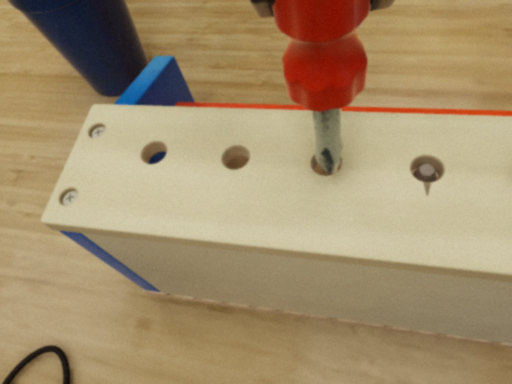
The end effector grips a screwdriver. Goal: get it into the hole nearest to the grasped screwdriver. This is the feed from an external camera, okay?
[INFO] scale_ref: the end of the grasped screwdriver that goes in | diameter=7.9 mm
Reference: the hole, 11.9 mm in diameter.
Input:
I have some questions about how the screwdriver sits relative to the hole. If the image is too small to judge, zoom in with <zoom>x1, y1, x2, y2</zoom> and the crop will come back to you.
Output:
<zoom>290, 130, 390, 230</zoom>
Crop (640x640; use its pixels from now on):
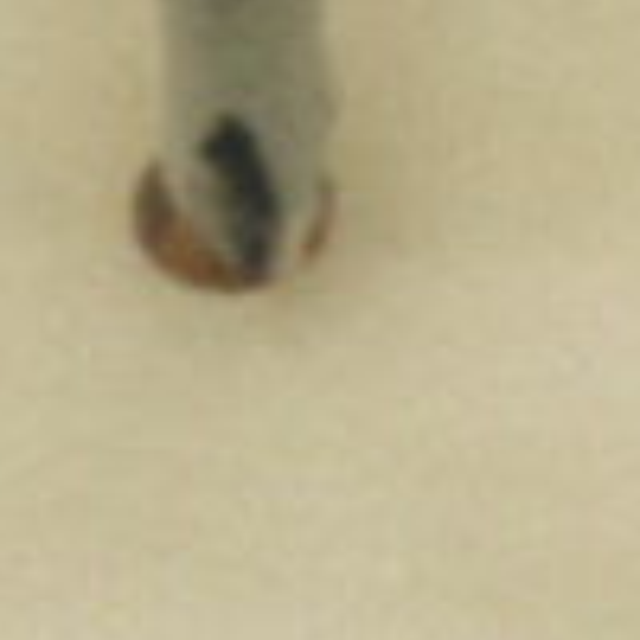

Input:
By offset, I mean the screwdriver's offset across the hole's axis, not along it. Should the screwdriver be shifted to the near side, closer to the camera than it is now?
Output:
No

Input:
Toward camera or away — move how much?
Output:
4 mm away from the camera.

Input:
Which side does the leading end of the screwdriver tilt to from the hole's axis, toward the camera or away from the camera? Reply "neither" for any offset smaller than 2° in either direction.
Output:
neither

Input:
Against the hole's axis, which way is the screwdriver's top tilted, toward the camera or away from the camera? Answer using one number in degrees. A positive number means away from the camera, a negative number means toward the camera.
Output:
0.8

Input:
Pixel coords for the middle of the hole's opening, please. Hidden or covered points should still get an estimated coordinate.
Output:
[231, 208]

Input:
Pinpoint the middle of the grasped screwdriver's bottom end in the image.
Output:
[256, 256]

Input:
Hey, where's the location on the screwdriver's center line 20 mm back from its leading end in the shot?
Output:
[245, 74]

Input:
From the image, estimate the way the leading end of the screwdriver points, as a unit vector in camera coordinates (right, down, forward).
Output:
[0.18, 0.49, 0.85]

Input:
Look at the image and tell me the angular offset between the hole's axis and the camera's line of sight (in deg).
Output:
32.5°

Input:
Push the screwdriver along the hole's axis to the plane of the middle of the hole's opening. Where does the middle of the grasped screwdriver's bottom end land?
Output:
[256, 264]
